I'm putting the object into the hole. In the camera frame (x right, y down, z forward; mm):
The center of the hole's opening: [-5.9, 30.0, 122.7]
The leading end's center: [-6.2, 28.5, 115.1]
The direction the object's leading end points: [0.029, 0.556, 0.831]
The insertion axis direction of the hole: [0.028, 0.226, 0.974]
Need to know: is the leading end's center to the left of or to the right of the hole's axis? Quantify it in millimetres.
0 mm

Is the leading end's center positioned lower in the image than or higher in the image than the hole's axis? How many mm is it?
0 mm

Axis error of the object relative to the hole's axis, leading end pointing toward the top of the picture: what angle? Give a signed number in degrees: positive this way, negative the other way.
-21
